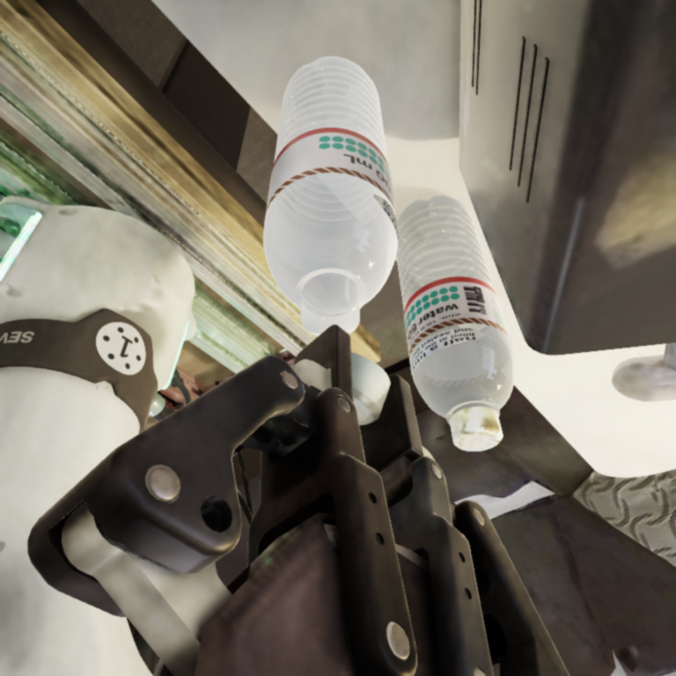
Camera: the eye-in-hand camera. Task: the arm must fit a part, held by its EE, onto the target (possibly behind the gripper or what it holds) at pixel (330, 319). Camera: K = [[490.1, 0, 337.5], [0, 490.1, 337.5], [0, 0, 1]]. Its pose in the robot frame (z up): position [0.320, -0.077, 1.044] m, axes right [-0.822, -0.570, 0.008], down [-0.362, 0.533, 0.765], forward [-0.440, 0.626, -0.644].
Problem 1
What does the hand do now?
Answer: Tilt the part's back end 21° to the right and 5° toward the viewer, pivoting on its leading end. Shift the part 8.7 mm to the left and 2.8 mm away from the viewer. Then push it straight on.
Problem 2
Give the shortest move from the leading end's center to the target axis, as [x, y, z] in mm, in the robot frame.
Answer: [5.4, 7.4, 0.0]
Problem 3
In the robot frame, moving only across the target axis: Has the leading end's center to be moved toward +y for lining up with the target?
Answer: Yes
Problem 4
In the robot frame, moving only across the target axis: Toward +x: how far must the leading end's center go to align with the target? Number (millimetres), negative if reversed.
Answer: +5.4
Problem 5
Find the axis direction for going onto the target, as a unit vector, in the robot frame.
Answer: [0.00, 0.00, -1.00]
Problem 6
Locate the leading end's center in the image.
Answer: (354, 373)
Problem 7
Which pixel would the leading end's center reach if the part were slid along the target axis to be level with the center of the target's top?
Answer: (352, 314)
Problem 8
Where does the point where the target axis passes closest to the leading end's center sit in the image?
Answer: (330, 378)
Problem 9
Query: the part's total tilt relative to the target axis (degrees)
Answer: 22°
